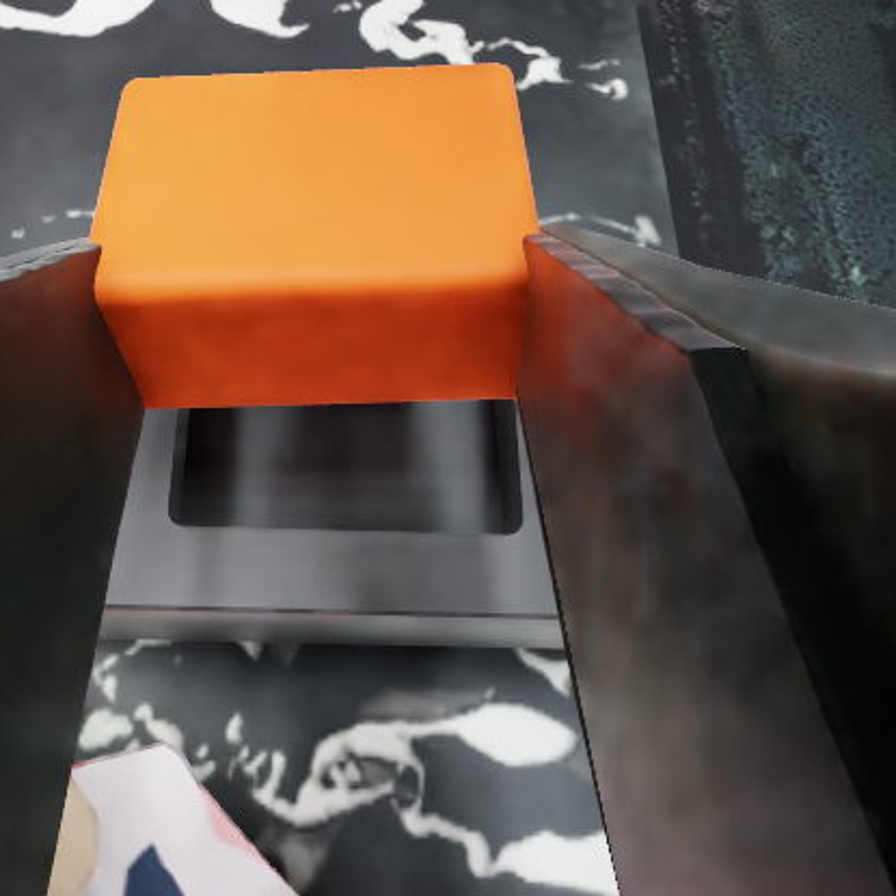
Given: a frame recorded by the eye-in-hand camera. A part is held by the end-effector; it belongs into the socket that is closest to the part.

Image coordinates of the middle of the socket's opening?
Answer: (348, 406)
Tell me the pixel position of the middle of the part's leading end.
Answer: (327, 296)
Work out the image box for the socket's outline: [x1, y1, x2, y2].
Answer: [165, 290, 524, 535]
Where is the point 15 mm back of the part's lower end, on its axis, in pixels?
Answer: (317, 209)
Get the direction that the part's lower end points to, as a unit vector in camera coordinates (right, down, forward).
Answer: [0.05, 0.65, 0.76]
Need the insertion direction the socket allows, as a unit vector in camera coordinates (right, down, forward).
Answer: [-0.06, 0.48, 0.87]
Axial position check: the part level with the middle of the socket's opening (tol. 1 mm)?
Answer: No
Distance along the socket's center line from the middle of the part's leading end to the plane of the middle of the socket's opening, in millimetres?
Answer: 20.3 mm
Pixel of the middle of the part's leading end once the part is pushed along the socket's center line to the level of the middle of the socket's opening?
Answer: (321, 362)
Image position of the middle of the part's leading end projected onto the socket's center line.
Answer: (358, 345)
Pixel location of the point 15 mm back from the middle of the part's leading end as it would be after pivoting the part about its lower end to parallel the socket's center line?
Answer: (332, 232)
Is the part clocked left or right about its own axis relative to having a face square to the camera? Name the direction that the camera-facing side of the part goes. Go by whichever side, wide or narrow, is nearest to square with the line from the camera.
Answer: Left
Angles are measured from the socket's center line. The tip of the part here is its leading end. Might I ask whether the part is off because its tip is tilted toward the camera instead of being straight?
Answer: Yes
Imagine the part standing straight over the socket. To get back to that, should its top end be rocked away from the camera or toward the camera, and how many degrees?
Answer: Toward the camera, 11 degrees.
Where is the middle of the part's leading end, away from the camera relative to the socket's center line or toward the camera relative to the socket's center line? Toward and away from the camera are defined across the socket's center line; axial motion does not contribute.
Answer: Away
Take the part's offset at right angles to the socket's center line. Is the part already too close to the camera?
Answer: No
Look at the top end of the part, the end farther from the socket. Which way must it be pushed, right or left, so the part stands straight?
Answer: Right
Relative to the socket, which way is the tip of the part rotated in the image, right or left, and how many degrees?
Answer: Right, 7 degrees
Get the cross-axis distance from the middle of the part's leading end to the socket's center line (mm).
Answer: 7.3 mm
